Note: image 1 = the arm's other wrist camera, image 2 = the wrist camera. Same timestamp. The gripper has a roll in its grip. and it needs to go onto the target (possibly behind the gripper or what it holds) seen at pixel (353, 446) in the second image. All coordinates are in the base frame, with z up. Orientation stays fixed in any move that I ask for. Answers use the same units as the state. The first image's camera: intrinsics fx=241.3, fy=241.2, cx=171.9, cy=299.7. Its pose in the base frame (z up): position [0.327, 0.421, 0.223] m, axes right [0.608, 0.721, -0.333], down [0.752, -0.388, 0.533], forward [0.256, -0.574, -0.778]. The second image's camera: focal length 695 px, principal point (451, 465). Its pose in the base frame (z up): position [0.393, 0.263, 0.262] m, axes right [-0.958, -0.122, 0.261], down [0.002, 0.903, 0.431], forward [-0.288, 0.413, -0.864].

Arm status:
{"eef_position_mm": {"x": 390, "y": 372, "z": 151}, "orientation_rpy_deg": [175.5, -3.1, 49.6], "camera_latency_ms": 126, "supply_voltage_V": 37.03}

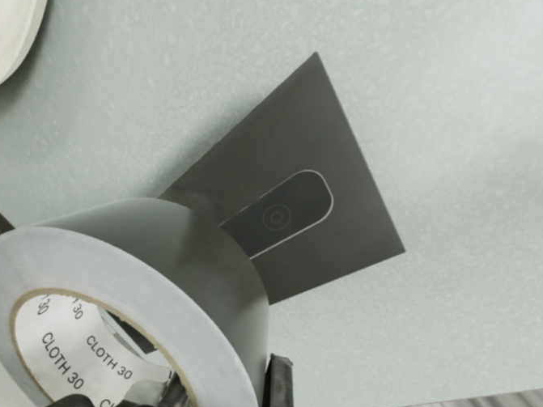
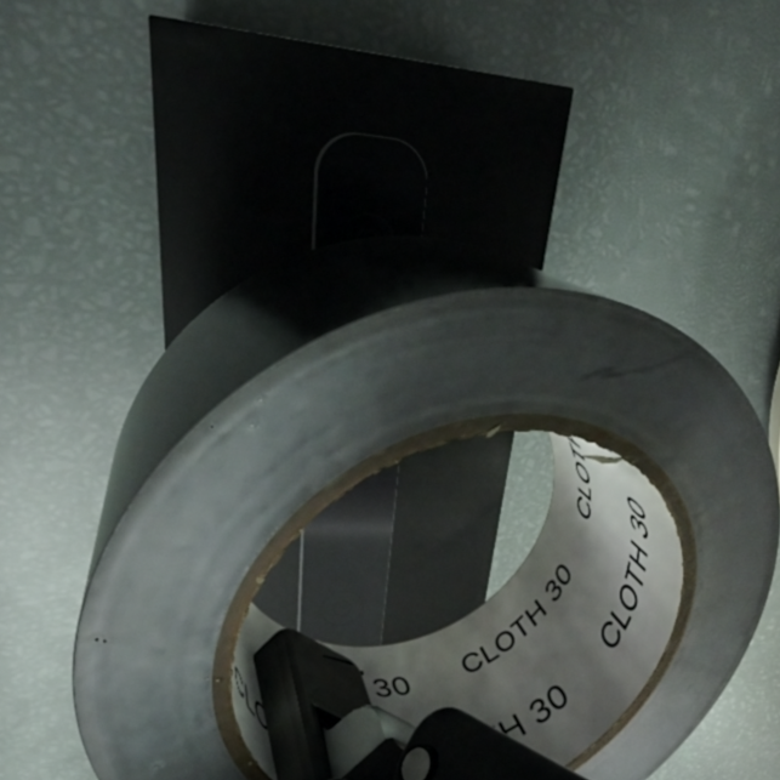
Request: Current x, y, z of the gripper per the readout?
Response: {"x": 390, "y": 372, "z": 151}
